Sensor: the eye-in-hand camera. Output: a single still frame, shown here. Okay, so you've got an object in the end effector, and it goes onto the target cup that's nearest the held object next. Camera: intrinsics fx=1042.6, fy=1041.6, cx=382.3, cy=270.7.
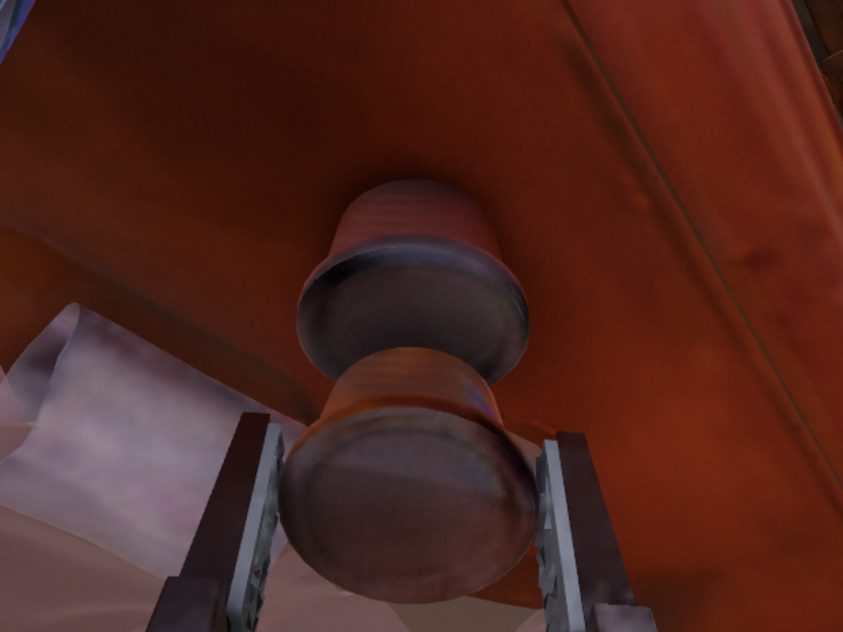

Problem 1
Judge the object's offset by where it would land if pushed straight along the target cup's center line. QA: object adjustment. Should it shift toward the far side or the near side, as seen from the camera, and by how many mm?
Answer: Near side, 12 mm
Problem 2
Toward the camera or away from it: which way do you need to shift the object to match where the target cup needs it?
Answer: Toward
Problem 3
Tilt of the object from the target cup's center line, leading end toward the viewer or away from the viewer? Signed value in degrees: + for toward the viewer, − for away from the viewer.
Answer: -14.4
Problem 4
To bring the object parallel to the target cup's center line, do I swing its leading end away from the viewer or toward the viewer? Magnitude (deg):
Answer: Toward, 14.4°
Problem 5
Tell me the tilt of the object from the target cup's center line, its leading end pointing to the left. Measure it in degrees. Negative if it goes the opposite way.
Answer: -0.5
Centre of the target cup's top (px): (412, 336)
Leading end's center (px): (412, 413)
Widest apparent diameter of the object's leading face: 170 px
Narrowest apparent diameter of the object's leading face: 134 px
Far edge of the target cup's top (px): (410, 408)
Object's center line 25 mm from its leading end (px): (407, 512)
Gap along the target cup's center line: 8 mm
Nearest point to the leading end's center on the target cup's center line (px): (411, 371)
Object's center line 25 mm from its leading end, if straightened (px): (408, 538)
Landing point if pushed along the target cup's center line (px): (413, 378)
